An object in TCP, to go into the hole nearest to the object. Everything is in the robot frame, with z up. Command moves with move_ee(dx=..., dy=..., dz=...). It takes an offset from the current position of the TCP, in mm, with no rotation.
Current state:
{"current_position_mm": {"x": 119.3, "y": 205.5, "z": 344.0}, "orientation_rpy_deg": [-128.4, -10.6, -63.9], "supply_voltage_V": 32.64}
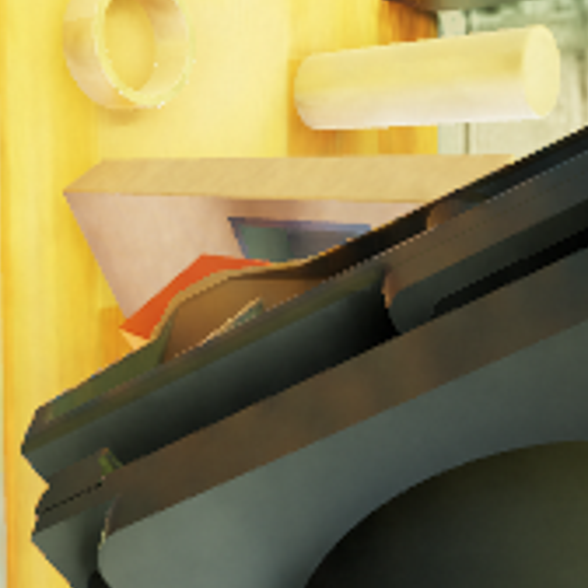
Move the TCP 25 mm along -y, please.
move_ee(dx=0.0, dy=-25.0, dz=0.0)
